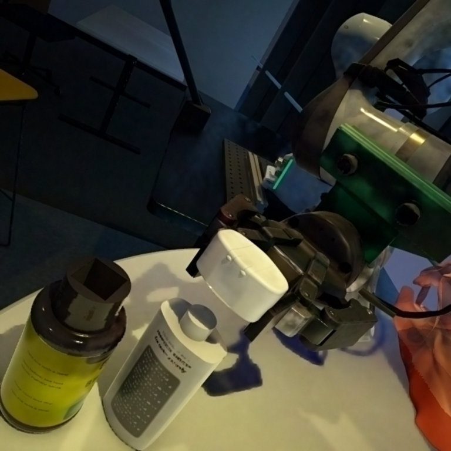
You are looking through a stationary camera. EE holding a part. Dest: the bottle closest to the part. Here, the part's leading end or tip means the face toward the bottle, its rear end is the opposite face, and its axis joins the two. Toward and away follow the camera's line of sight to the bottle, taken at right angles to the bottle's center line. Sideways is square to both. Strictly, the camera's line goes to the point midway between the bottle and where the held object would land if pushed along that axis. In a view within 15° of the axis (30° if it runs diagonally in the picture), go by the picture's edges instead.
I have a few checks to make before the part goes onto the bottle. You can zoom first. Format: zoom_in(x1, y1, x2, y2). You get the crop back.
zoom_in(170, 230, 290, 350)
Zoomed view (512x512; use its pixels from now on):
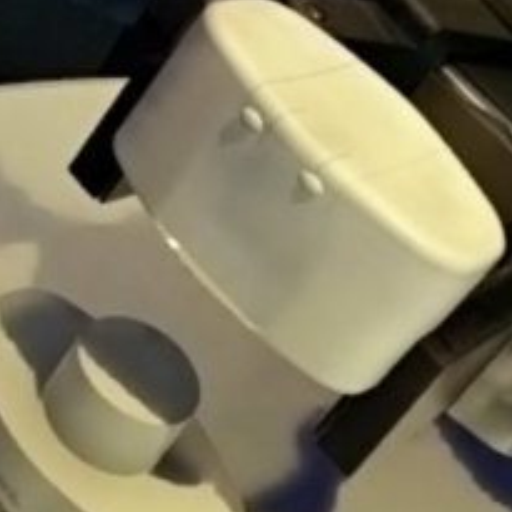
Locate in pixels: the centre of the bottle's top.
(140, 368)
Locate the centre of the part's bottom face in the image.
(255, 248)
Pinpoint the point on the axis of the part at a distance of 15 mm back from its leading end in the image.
(321, 165)
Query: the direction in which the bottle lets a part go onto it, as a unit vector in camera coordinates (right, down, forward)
[-0.49, 0.75, 0.44]
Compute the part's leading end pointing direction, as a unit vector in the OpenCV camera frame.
[-0.54, 0.74, 0.39]
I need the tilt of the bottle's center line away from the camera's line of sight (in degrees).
51
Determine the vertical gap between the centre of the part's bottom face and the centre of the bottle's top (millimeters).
21.6
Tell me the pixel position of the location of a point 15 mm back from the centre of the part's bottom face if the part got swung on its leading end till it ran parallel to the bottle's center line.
(315, 165)
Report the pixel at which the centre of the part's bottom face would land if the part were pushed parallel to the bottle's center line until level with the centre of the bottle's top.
(175, 359)
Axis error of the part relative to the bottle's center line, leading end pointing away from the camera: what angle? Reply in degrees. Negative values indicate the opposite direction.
-4
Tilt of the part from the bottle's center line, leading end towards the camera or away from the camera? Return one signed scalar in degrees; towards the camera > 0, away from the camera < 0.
4
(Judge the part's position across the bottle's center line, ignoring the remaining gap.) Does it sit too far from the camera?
Yes.
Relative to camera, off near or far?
Far
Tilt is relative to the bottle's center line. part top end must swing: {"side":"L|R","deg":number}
{"side":"L","deg":2}
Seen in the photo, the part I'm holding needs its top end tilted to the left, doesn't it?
Yes
